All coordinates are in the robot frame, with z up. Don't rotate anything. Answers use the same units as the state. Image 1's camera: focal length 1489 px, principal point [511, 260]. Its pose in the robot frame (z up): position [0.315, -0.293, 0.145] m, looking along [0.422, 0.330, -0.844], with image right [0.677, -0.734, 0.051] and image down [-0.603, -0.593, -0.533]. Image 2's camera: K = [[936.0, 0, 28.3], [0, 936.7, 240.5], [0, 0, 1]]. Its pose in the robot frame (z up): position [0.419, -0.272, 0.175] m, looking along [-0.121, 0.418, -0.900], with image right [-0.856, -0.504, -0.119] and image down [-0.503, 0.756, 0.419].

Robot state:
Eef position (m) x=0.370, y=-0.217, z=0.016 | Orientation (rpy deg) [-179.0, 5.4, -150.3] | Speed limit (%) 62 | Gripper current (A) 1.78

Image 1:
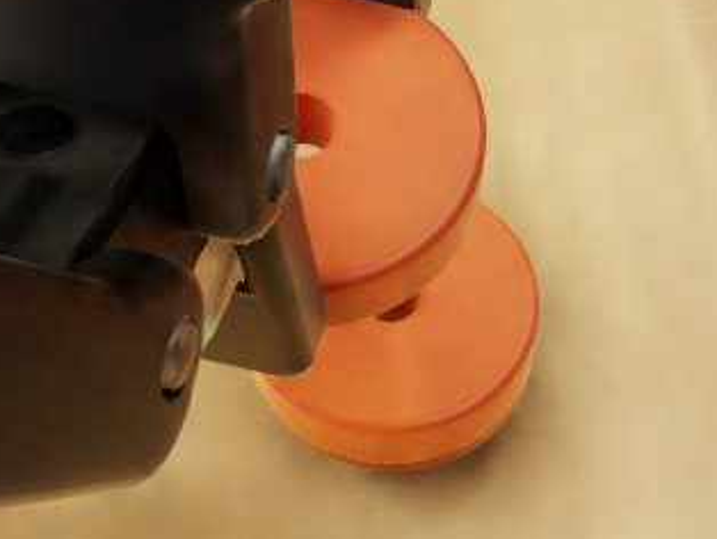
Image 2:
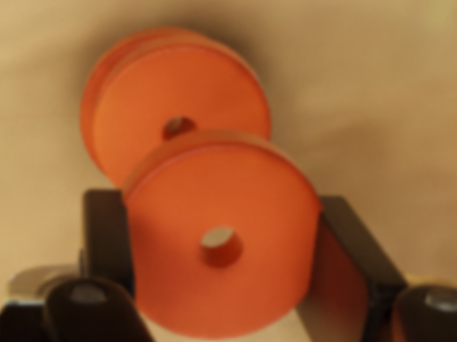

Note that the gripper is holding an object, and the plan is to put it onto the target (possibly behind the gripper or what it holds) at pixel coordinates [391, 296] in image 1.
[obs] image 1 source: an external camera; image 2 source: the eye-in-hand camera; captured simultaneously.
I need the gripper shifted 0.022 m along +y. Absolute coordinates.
x=0.370, y=-0.195, z=0.016
